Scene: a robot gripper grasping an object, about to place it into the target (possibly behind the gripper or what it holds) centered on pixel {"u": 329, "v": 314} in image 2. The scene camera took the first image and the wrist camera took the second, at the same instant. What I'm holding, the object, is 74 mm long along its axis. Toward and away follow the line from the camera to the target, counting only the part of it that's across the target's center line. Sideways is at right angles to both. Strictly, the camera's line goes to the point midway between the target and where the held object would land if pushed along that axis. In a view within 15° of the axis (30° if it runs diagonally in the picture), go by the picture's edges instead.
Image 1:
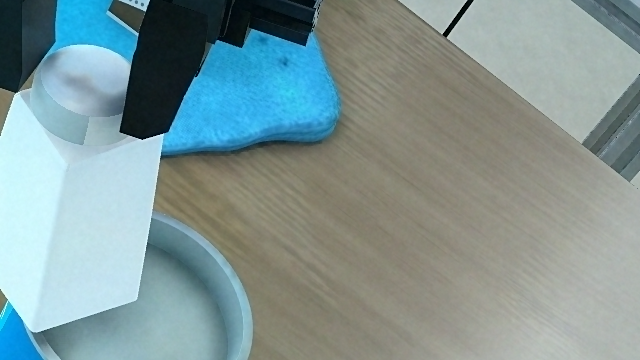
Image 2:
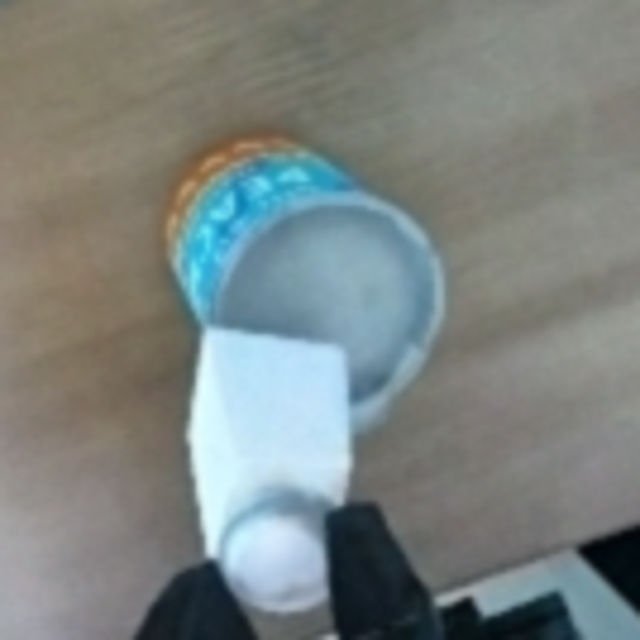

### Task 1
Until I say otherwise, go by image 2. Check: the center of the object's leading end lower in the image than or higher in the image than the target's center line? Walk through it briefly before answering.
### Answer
Leading end at (263, 390), target at (329, 314)
Gap along the axis ≈ 5.1 mm
Pushed straight in, it lands at (258, 382)
Its miss has a component of 60.4 px down in the image
Scale that way ≈ 3.37 px/mm
Offset = 60.4 / 3.37 = 17.9 mm
Final answer: Lower
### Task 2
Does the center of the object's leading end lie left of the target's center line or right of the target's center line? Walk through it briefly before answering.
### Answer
Leading end at (263, 390), target at (329, 314)
Gap along the axis ≈ 5.1 mm
Pushed straight in, it lands at (258, 382)
Its miss has a component of 70.5 px left
Scale that way ≈ 3.58 px/mm
Offset = 70.5 / 3.58 = 19.7 mm
Final answer: Left
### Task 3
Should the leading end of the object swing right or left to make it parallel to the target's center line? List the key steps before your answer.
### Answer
Leading end at (263, 390)
50 mm back along its center line: (280, 498)
If it were straight, that would be at (316, 488)
The difference has a component of 36.0 px left
At about 4.39 px/mm, that's 36.0 / 4.39 = 8.2 mm
Its rear end leans asin(8.2 / 50) = 9° that way, so its leading end points right
Final answer: Left
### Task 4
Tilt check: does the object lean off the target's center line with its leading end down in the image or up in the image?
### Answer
Up
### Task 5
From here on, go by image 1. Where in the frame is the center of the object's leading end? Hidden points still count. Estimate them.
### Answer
(50, 269)
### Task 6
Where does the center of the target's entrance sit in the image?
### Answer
(138, 305)
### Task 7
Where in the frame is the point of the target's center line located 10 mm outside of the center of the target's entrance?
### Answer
(151, 285)
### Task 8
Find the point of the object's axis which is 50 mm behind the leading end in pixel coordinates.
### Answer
(82, 140)
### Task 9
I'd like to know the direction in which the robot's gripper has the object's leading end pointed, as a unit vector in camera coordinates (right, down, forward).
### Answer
[-0.26, 0.67, 0.69]
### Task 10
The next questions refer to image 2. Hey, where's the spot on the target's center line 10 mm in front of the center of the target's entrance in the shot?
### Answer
(340, 328)
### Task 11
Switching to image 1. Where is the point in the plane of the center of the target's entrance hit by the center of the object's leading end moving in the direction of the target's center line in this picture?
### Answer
(44, 279)
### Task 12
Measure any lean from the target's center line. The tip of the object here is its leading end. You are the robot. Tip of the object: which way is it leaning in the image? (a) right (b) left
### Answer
a
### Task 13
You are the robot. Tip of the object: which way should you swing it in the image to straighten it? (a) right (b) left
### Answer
b
